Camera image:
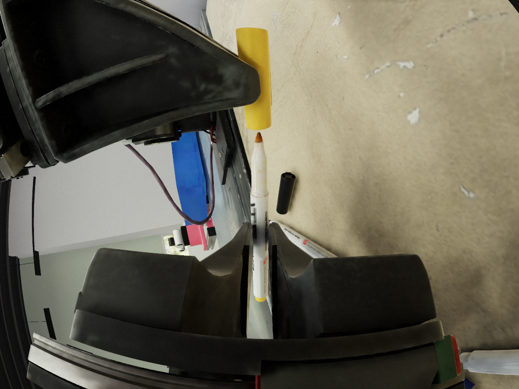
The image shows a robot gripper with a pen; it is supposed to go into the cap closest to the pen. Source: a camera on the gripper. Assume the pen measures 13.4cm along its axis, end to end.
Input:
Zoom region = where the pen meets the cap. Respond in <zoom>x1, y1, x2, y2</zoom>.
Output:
<zoom>200, 70, 310, 180</zoom>
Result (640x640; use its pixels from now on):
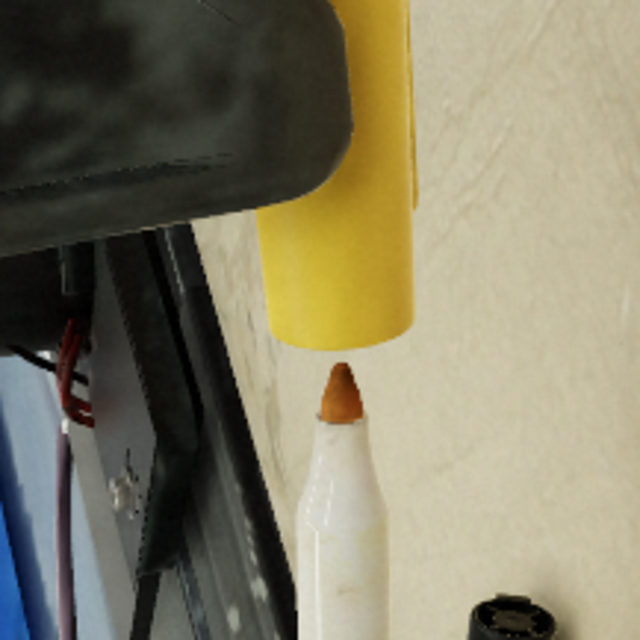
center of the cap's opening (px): [342, 321]
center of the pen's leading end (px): [341, 363]
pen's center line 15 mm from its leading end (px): [343, 529]
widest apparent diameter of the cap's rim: 126 px
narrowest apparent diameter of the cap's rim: 49 px
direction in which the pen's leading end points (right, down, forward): [-0.01, -0.83, -0.55]
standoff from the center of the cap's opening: 6.9 mm
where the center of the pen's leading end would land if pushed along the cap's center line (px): [335, 283]

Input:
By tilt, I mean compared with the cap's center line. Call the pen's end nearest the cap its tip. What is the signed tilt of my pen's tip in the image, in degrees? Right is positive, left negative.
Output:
4°

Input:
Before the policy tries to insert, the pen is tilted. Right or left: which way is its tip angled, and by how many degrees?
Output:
Right, 4 degrees

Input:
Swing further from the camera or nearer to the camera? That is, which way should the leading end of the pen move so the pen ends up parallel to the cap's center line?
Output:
nearer

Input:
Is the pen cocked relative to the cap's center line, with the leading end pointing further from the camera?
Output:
yes

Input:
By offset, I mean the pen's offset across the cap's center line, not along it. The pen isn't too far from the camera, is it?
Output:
Yes, it is.

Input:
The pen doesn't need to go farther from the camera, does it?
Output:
No, it doesn't.
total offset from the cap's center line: 7.9 mm
